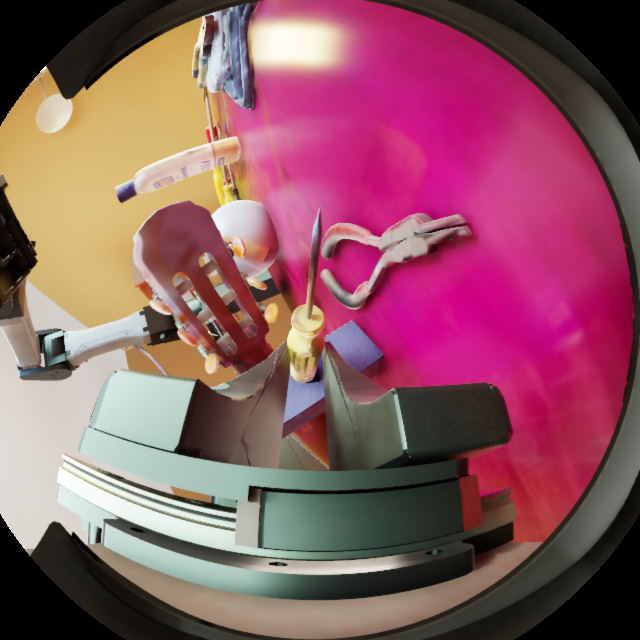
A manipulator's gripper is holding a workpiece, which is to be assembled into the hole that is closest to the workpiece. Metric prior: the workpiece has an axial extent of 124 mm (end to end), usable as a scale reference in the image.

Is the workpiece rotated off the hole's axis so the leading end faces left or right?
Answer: Left

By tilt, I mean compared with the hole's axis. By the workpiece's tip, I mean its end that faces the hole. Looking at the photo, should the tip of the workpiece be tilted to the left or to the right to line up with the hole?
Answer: To the right.
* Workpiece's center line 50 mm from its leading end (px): (306, 335)

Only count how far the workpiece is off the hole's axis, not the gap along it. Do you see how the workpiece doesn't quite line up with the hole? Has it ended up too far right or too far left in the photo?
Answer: It's ended up too far left.

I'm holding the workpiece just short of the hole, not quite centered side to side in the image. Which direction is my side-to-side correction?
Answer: Rightward.
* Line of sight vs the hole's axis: 24°

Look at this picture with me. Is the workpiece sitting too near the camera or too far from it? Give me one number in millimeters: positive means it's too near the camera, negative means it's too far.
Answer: +1.6 mm
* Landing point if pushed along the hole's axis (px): (303, 372)

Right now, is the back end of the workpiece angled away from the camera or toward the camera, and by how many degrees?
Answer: Toward the camera, 3 degrees
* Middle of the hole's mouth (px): (311, 369)
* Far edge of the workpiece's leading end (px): (302, 359)
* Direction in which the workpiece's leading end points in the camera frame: [-0.09, 0.54, 0.83]
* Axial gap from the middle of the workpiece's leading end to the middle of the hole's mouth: 1.7 mm
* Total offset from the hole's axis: 5.9 mm
